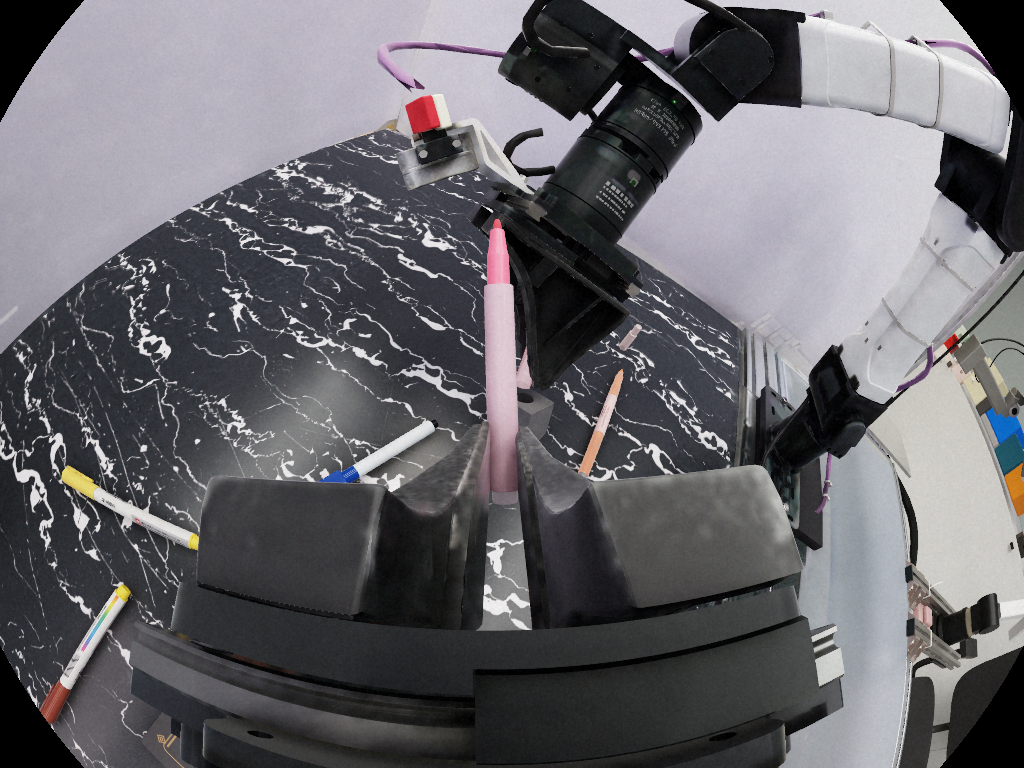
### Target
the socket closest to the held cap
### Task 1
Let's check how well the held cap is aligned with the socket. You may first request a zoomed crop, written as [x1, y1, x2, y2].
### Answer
[460, 340, 560, 440]
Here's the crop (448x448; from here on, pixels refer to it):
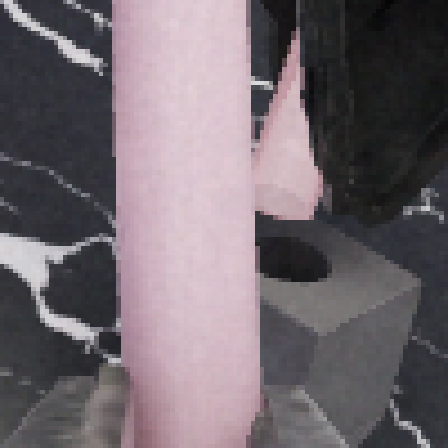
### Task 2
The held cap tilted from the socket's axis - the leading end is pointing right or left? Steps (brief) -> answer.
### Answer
Leading end at [277, 200]
10 mm back along its center line: [297, 145]
If it were straight, that would be at [289, 145]
The difference has a component of 7.2 px right
At about 6.49 px/mm, that's 7.2 / 6.49 = 1.1 mm
Its tail end leans asin(1.1 / 10) = 6° that way, so its leading end points left
Final answer: Left
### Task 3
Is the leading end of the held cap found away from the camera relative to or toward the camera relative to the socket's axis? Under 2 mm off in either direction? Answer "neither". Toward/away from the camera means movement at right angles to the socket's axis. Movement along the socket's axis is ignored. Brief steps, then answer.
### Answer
Leading end at [277, 200], socket at [288, 259]
Gap along the axis ≈ 7.1 mm
Pushed straight in, it lands at [268, 239]
Its miss has a component of 15.3 px away from the camera
Scale that way ≈ 3.19 px/mm
Offset = 15.3 / 3.19 = 4.8 mm
Final answer: Away
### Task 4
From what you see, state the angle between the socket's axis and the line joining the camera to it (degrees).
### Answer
60 degrees
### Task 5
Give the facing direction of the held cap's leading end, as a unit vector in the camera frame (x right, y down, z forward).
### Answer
[-0.30, 0.85, 0.43]
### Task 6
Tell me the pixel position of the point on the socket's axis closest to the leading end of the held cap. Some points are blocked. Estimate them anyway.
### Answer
[297, 220]
